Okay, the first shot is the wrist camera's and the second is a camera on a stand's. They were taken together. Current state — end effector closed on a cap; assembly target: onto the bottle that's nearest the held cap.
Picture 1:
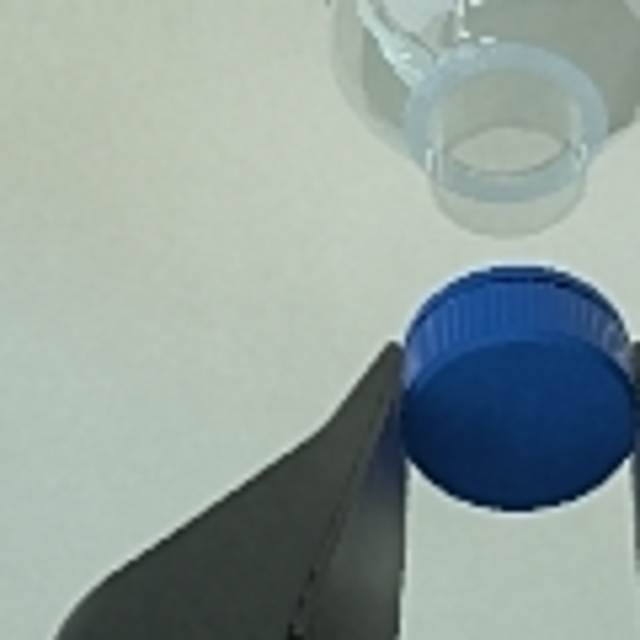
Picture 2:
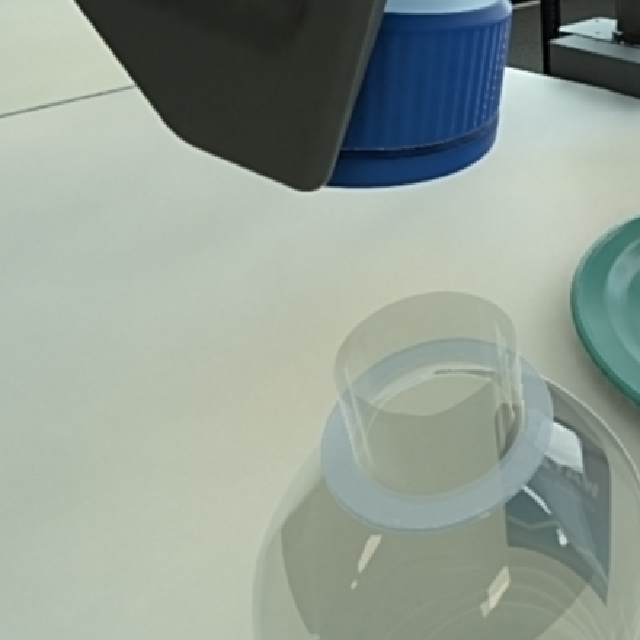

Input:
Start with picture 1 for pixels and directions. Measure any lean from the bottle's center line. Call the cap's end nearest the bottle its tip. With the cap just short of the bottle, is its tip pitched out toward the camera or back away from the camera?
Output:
Back away from the camera

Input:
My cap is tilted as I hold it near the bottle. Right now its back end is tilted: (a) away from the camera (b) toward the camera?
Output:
b

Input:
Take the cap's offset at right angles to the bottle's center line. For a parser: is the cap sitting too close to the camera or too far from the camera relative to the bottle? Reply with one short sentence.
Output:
It is too far from the camera.

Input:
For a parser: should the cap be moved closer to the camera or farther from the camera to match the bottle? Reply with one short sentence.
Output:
It should be moved closer to the camera.
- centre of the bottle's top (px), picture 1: (508,180)
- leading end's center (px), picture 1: (516,358)
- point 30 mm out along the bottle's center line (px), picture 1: (514,328)
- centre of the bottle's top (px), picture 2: (427,348)
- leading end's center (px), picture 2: (357,117)
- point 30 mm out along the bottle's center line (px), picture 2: (390,139)
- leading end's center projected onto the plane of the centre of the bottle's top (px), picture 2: (403,348)
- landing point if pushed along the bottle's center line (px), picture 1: (508,196)

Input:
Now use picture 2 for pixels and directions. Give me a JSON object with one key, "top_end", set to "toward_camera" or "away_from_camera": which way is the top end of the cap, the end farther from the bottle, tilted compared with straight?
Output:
{"top_end": "toward_camera"}

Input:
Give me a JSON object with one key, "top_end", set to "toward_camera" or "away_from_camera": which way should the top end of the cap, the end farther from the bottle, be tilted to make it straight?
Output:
{"top_end": "away_from_camera"}
